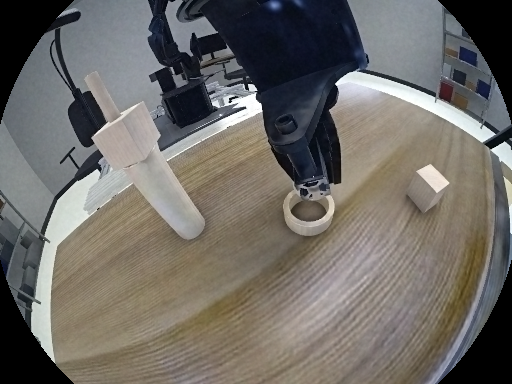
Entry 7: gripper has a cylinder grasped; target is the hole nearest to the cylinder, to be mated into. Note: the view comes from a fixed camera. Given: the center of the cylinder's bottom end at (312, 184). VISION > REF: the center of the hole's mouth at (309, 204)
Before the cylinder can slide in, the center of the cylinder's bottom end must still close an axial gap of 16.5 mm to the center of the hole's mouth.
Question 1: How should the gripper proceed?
Tilt the cylinder's top 7 degrees away from the camera, pivoting on its lower end. Shift the cylinder 1.9 mm left and 6.1 mm toward the camera. Then slide it straight in.
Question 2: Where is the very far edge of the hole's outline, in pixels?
(309, 189)
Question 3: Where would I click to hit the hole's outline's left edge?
(288, 203)
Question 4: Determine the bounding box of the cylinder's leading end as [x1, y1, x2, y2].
[293, 169, 331, 200]
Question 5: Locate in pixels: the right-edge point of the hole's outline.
(329, 204)
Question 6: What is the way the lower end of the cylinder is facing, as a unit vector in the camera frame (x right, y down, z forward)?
[0.21, 0.58, 0.79]
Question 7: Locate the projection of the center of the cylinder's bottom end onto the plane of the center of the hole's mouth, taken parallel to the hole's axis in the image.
(311, 198)
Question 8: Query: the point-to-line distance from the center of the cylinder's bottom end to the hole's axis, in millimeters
6.4 mm
